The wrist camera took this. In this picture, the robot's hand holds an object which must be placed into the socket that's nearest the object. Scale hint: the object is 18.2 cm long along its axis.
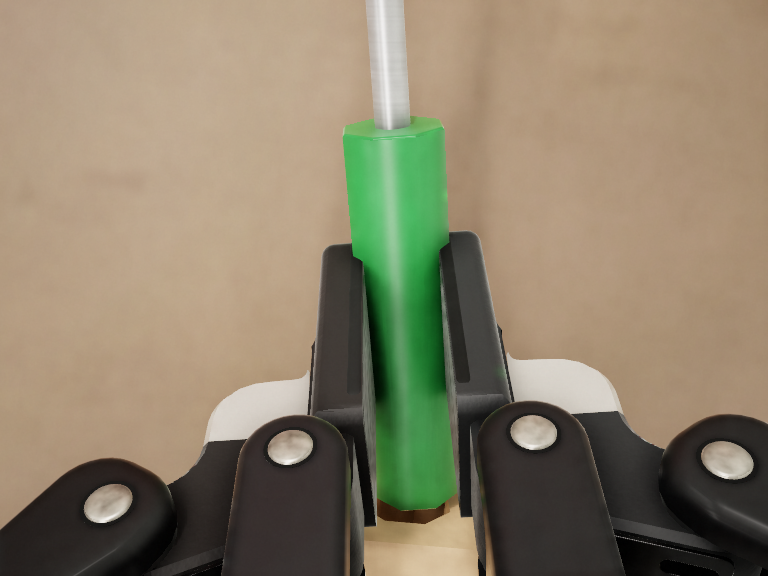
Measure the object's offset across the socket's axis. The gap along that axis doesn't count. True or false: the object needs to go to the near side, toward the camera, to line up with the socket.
True
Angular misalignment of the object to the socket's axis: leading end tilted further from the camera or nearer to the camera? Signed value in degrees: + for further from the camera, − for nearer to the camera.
8
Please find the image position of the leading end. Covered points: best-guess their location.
[416, 485]
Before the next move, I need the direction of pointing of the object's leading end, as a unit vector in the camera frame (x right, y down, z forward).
[0.07, 0.92, 0.38]
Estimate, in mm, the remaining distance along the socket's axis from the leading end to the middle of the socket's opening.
2.2 mm
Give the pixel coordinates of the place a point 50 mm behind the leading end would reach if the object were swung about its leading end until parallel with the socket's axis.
[455, 187]
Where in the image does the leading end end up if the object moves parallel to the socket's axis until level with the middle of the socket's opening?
[414, 497]
